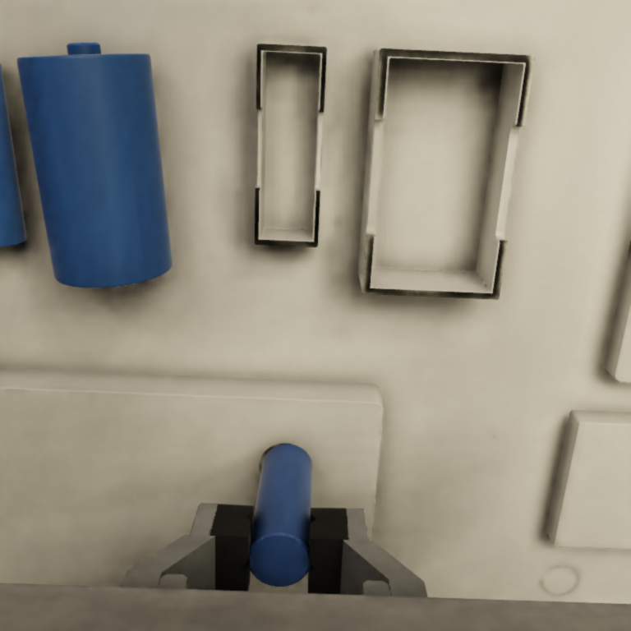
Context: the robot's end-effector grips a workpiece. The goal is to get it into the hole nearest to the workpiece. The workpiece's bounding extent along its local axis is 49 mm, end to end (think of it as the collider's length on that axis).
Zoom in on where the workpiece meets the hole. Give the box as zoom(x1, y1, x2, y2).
zoom(220, 390, 450, 620)
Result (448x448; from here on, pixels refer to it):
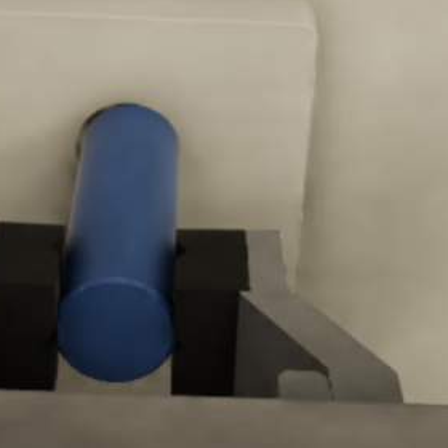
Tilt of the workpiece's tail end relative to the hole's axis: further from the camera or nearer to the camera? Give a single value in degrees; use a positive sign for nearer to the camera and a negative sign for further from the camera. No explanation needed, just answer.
+4.9
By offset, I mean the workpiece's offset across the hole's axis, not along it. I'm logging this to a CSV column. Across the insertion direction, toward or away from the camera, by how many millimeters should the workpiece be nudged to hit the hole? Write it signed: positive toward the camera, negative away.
-2.7
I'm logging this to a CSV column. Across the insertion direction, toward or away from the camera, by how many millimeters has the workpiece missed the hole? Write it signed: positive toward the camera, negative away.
2.7
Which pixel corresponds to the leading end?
[131, 147]
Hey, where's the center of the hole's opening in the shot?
[127, 149]
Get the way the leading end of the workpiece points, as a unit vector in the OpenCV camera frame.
[0.00, -0.28, 0.96]
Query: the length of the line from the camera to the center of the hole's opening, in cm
22.9 cm
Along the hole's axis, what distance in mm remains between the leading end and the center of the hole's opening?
3.6 mm
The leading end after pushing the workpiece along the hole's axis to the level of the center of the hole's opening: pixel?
[131, 135]
